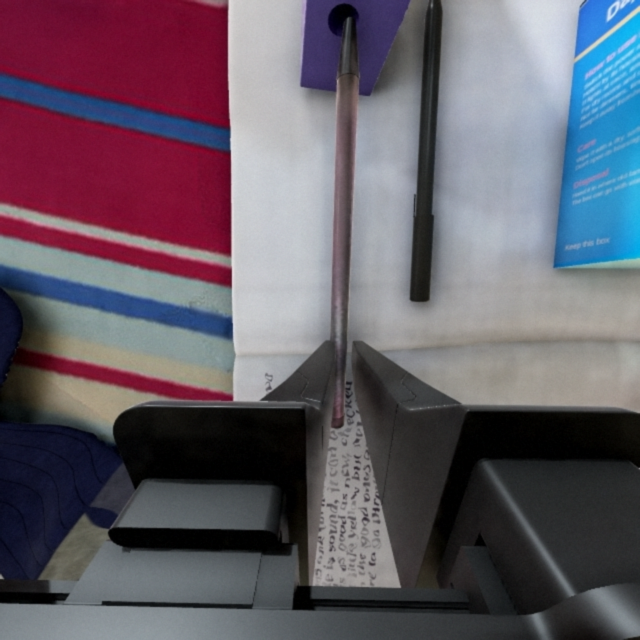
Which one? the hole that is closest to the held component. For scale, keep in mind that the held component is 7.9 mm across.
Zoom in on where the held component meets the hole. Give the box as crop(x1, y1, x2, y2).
crop(270, 0, 420, 150)
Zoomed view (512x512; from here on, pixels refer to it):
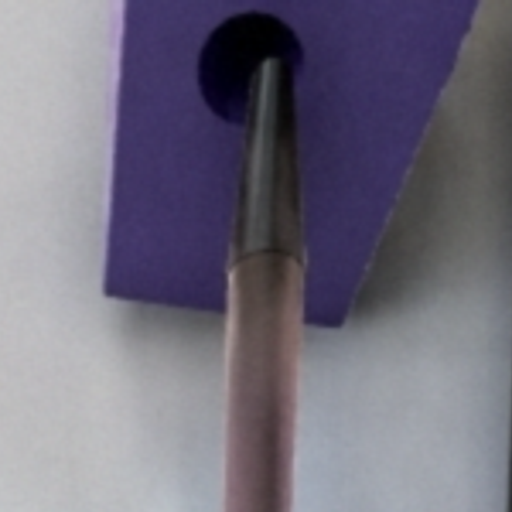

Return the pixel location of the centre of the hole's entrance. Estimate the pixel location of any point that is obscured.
(250, 72)

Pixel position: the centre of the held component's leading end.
(273, 64)

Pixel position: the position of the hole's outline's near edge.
(251, 10)

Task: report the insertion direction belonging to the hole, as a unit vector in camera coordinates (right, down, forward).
[0.03, -1.00, -0.09]

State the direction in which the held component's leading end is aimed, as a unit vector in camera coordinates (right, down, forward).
[0.02, -0.97, -0.23]

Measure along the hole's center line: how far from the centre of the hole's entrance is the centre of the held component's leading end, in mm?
2.4 mm

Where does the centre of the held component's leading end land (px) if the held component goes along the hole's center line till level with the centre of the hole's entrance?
(274, 36)

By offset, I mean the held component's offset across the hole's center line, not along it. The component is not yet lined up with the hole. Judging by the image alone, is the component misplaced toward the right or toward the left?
Toward the right

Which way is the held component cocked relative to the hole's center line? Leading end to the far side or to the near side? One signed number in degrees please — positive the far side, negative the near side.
-8

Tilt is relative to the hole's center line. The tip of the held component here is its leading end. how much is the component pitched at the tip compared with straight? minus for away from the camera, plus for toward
+8°

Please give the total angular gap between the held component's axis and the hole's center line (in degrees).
8
